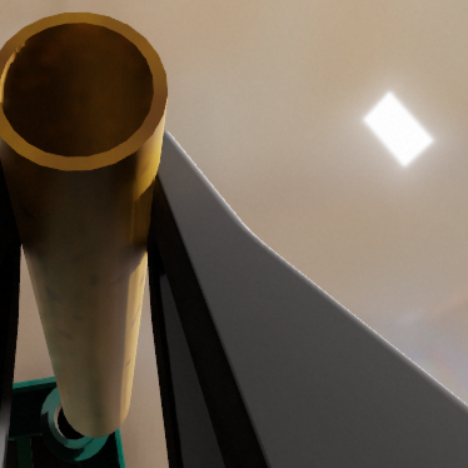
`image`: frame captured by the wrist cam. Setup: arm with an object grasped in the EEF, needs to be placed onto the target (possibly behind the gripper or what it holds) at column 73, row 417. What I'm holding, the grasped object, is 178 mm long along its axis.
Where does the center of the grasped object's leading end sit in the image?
(95, 399)
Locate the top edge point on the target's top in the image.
(73, 388)
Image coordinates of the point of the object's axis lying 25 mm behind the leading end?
(94, 381)
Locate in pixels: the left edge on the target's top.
(47, 417)
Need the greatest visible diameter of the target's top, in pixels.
58 px
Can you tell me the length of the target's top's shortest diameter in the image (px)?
51 px
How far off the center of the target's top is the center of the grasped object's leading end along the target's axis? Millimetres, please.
Can't tell exactly from nearly end-on: about 5 to 34 mm. A look from the side would help.
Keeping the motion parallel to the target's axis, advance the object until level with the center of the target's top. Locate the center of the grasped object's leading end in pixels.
(95, 402)
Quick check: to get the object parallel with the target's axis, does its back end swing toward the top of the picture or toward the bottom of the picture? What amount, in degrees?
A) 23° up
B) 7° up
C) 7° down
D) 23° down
C
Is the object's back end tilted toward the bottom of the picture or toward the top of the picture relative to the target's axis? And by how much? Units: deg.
Up, 7°
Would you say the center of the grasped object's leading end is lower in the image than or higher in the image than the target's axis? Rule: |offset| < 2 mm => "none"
Higher
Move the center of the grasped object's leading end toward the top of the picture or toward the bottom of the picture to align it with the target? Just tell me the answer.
Down
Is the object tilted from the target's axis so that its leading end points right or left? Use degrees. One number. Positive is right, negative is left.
0
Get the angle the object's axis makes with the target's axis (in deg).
7°
